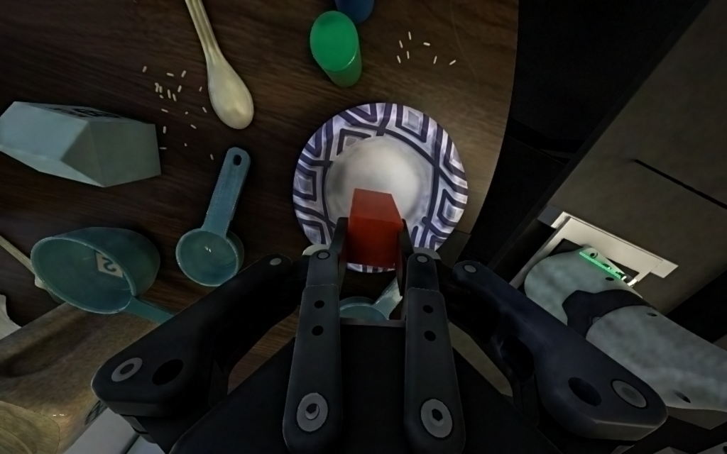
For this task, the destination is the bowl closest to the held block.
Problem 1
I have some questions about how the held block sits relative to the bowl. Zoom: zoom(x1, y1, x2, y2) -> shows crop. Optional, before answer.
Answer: zoom(220, 70, 550, 400)
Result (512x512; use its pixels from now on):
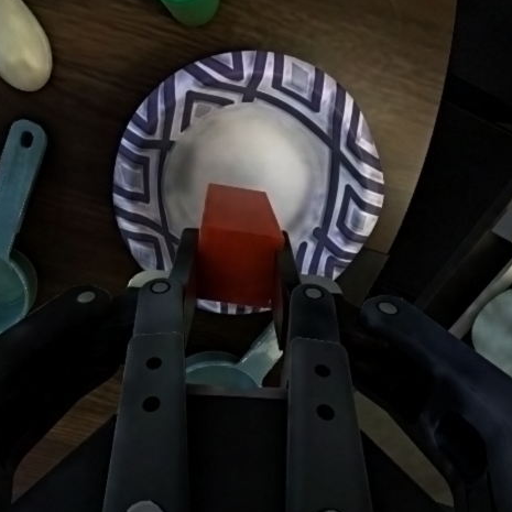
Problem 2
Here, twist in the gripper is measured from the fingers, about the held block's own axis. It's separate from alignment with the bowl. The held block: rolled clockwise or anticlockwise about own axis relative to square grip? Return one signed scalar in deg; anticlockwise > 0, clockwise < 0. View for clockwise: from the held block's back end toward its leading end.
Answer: -7
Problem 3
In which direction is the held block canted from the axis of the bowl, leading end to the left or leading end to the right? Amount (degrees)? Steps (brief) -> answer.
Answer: Leading end at (232,214)
50 mm back along its center line: (235,258)
If it were straight, that would be at (232,258)
The difference has a component of 3.3 px to the right
At about 2.62 px/mm, that's 3.3 / 2.62 = 1.3 mm
Its back end leans asin(1.3 / 50) = 1° that way, so its leading end points to the left
So: left, 1 deg
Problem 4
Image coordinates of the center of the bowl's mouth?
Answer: (245,203)
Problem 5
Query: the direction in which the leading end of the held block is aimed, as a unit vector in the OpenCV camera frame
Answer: [0.00, -0.41, 0.91]
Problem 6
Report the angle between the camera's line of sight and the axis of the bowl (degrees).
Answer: 18 deg
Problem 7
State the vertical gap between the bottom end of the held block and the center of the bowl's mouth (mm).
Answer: 19.9 mm
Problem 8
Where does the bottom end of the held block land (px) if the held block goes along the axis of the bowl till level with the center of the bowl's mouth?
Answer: (232,202)
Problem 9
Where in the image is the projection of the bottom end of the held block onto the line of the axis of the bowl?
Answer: (246,214)
